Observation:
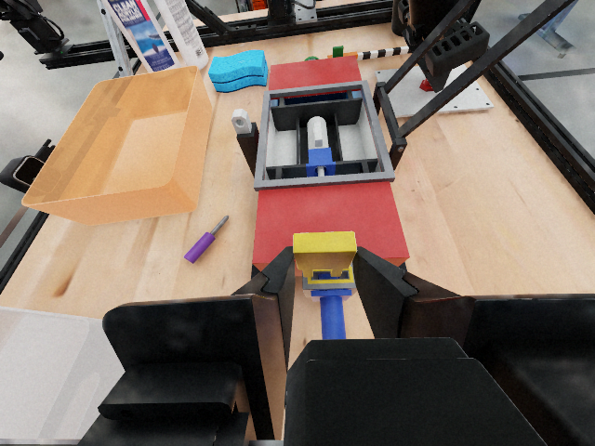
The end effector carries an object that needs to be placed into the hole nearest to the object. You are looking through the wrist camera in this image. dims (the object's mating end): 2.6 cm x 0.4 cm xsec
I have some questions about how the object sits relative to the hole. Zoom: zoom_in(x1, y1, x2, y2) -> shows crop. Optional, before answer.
zoom_in(280, 220, 380, 320)
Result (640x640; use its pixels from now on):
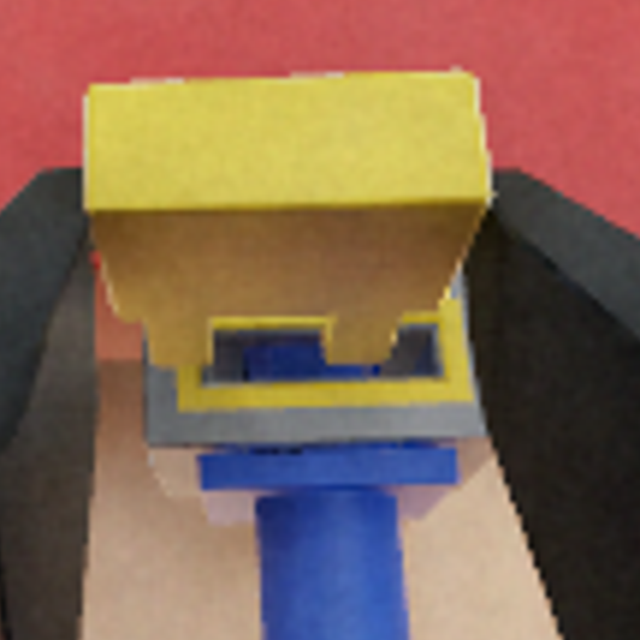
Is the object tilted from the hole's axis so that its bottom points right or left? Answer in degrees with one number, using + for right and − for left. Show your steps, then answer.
Bottom at (267, 356)
50 mm back along its center line: (278, 193)
If it were straight, that would be at (271, 214)
The difference has a component of 8.3 px right
At about 12.33 px/mm, that's 8.3 / 12.33 = 0.7 mm
Its back end leans asin(0.7 / 50) = 1° that way, so its bottom points left
Final answer: -1
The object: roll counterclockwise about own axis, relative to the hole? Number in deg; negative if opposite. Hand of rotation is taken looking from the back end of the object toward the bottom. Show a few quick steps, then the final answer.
Across its bottom, its midline runs from (161, 359) to (375, 354)
Matched to the hole, that would run from (161, 360) to (375, 353)
So it's rolled about 0°
Final answer: 0
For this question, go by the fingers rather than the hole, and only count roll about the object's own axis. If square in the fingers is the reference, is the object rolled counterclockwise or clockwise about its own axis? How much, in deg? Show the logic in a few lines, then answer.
Across its bottom, its midline runs from (161, 359) to (375, 354)
Square in the fingers, that would run from (161, 360) to (374, 352)
So it's rolled about 1° clockwise
Final answer: clockwise, 1°
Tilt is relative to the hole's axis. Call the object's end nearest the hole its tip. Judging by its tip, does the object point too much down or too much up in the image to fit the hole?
down
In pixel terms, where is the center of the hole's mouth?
(319, 353)
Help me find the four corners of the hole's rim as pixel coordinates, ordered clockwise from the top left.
(198, 329), (438, 321), (445, 378), (200, 386)
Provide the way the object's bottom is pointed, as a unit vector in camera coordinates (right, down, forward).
[0.08, 0.49, 0.87]
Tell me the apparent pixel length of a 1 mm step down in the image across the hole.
8.6
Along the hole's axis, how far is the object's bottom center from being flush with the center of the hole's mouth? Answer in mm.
Can't tell exactly when looking along the axis: roughly 0 to 10 mm. A side view would help.
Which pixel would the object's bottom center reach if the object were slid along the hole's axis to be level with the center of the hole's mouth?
(267, 366)
